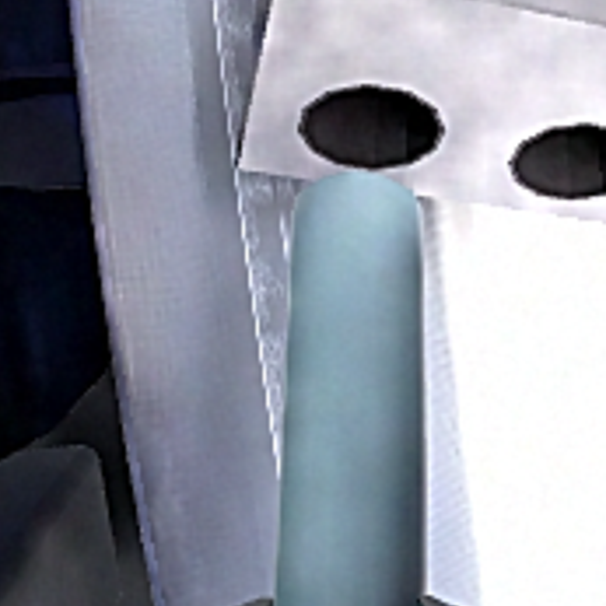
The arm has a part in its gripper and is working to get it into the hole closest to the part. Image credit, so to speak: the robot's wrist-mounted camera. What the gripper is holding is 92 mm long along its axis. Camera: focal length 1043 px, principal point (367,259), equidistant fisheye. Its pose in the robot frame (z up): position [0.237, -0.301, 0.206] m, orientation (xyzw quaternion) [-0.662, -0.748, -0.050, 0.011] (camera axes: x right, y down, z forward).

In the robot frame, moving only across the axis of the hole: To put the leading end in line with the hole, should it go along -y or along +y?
+y
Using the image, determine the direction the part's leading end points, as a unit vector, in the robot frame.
[-0.84, -0.04, -0.54]
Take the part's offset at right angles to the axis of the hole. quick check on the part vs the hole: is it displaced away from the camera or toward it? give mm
toward the camera, 1.6 mm
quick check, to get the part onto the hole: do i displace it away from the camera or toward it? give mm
away from the camera, 1.6 mm
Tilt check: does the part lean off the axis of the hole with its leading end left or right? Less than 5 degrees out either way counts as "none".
none
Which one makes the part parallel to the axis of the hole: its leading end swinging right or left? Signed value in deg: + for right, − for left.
1
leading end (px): (357,193)
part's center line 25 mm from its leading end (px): (353,358)
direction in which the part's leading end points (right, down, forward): [0.02, -0.87, 0.50]
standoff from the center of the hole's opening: 12.2 mm
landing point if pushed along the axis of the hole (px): (361,122)
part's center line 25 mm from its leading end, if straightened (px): (350,358)
